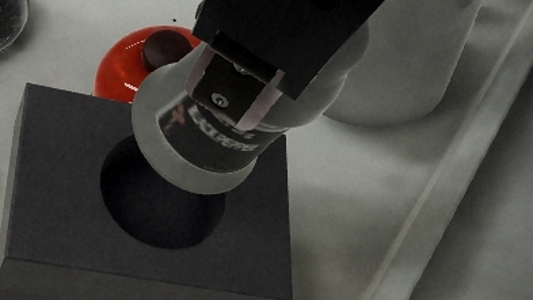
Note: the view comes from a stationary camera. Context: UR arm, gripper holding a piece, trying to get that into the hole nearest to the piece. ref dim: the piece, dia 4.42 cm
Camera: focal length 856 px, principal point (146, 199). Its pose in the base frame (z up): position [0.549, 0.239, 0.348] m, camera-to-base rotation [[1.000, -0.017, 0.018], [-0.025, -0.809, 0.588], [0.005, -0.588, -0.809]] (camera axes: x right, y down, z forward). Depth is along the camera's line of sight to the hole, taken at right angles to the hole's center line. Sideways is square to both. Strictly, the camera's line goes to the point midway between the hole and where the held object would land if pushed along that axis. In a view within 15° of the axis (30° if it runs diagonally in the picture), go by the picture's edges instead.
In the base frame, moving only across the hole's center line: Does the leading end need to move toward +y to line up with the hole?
No

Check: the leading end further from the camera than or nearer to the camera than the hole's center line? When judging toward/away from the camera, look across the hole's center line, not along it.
Further

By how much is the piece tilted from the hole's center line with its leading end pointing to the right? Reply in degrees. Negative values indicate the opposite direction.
-10

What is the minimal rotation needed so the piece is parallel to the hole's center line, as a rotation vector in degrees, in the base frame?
[-5, -8, 0]

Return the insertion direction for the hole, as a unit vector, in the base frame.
[-0.28, 0.16, -0.95]
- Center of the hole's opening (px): (163, 188)
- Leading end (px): (194, 129)
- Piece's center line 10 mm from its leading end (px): (209, 116)
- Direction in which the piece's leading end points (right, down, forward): [-0.42, 0.34, 0.84]
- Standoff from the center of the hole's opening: 34 mm
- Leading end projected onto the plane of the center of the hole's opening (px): (161, 179)
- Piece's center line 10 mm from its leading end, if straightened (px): (205, 112)
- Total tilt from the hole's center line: 10 deg
